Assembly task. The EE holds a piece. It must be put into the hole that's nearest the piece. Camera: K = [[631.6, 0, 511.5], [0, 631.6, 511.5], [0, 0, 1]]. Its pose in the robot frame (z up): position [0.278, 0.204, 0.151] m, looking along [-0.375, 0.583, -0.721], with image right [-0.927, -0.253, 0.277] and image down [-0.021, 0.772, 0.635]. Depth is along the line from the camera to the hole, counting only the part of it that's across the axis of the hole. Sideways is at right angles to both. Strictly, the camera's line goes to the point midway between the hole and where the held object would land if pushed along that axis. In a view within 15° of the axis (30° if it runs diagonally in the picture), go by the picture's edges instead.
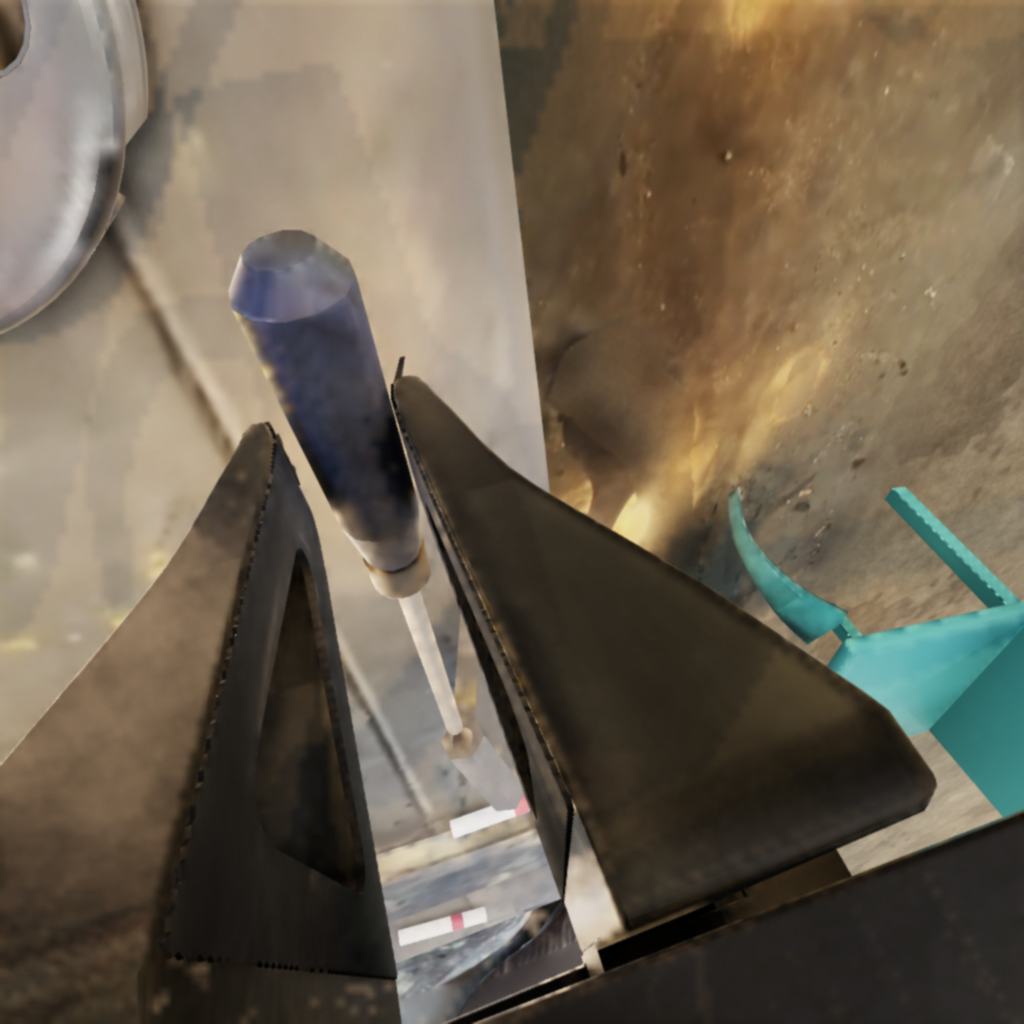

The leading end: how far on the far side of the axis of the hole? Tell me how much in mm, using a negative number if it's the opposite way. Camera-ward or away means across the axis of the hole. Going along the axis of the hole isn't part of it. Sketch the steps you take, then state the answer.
Leading end at [454, 727], hole at [462, 738]
Gap along the axis ≈ 11.2 mm
Pushed straight in, it lands at [468, 744]
Its miss has a component of 8.1 px to the near side
Scale that way ≈ 3.03 px/mm
Offset = 8.1 / 3.03 = 2.7 mm
Final answer: -2.7

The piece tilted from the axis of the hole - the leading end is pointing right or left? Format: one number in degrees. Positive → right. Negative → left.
-7

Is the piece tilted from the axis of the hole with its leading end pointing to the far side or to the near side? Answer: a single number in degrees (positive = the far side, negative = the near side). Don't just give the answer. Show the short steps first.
If it were straight, the piece would be seen about 33° from end-on
It's seen about 22° from end-on
Its rear end leans 33 - 22 = 11° to the near side, so its leading end points to the far side
Final answer: +11

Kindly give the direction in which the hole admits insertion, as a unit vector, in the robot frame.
[-0.54, 0.84, 0.00]

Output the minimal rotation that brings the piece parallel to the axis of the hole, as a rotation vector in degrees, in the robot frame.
[7, 5, 11]
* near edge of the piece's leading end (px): [459, 733]
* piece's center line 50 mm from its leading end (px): [424, 643]
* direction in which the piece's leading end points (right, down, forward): [0.06, 0.62, 0.78]
